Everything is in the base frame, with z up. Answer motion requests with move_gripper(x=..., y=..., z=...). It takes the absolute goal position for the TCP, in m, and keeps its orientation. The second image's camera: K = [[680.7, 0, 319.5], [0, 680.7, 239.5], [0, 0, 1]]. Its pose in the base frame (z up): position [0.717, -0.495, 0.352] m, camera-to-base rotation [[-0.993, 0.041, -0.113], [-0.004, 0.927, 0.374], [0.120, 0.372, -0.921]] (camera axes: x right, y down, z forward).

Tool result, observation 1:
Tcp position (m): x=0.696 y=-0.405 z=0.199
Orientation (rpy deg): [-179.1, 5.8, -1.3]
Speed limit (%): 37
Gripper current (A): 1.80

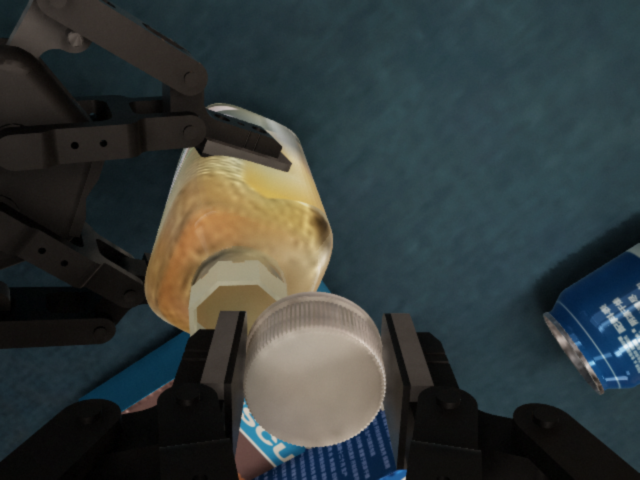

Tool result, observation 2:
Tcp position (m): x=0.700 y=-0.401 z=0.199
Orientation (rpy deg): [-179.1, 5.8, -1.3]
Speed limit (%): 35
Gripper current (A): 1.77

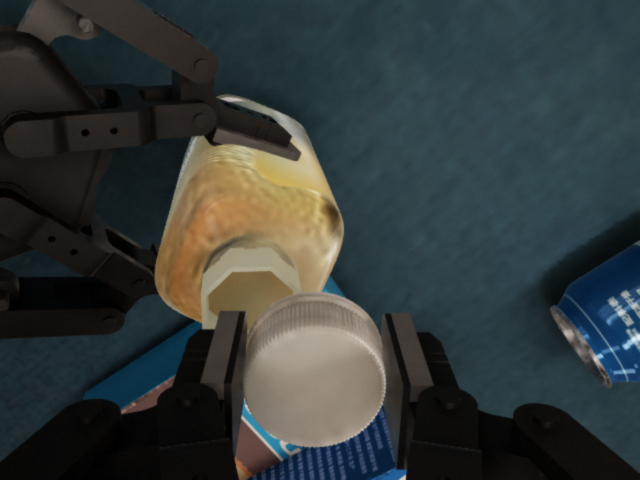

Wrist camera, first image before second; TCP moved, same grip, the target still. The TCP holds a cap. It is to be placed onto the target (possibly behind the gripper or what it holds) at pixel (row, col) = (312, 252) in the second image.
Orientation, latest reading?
[-179.1, 5.8, -1.3]
